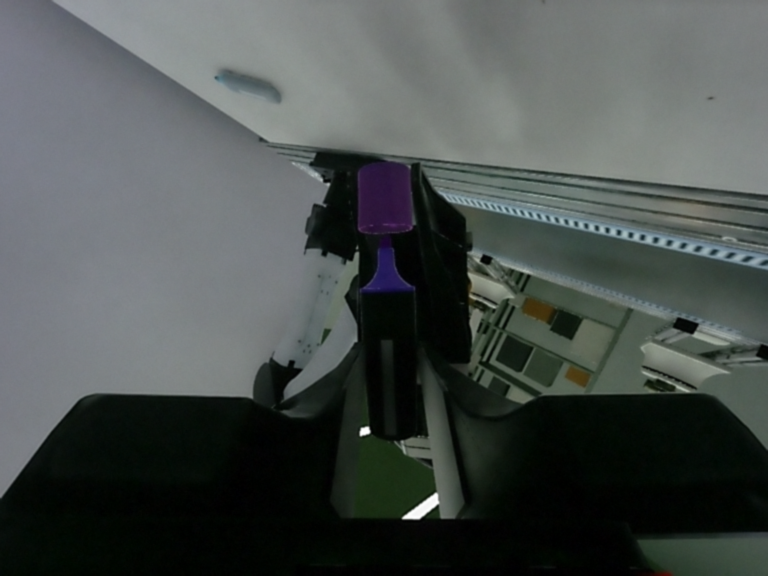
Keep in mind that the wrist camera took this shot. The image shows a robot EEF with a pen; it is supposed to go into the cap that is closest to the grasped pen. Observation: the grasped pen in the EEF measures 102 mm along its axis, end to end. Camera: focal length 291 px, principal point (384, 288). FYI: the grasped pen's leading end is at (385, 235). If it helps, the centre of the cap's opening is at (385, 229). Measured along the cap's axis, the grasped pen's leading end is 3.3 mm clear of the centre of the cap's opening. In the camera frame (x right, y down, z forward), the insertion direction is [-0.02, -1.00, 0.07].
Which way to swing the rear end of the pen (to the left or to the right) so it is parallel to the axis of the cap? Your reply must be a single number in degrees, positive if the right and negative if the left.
-1
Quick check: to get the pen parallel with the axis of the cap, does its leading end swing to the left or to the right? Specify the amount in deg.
1° right
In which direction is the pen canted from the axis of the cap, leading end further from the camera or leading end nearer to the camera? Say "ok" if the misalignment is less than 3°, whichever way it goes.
Nearer
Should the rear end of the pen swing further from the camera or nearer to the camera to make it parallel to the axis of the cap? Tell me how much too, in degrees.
6° nearer
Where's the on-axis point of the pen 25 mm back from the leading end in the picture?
(387, 285)
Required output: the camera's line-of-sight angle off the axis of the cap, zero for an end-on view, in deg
74
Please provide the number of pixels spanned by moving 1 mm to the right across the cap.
2.0
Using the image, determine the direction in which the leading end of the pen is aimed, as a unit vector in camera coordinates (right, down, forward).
[-0.04, -1.00, -0.03]
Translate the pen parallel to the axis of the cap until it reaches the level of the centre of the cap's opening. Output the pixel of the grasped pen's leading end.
(385, 229)
